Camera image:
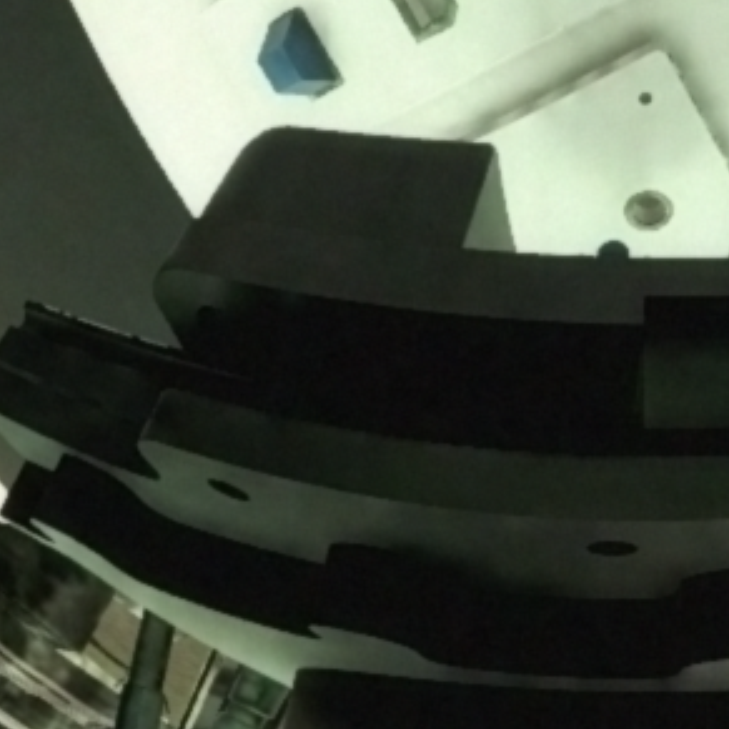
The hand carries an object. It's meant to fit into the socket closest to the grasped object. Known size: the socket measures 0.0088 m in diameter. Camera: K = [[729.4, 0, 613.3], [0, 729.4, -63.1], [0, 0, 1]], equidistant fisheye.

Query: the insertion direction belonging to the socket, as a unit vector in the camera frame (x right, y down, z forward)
[-0.01, -0.13, 0.99]
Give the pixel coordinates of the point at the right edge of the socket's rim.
(666, 209)
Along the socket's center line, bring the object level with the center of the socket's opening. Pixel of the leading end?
(612, 220)
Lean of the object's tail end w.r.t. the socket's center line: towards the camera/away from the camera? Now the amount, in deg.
Can't tell exactly from this view: somewhere between 32° towards and 9° away. I'd look again from closer, or from another side.
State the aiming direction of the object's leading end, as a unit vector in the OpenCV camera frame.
[0.00, 0.02, 1.00]
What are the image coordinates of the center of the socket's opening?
(649, 210)
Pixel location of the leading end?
(613, 253)
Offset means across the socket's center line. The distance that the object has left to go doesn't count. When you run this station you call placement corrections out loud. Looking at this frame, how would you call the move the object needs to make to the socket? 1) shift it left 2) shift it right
2
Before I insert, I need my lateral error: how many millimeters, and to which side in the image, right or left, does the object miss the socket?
10 mm, left
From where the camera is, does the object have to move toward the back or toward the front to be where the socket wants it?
front
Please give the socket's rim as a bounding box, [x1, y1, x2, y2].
[632, 196, 666, 225]
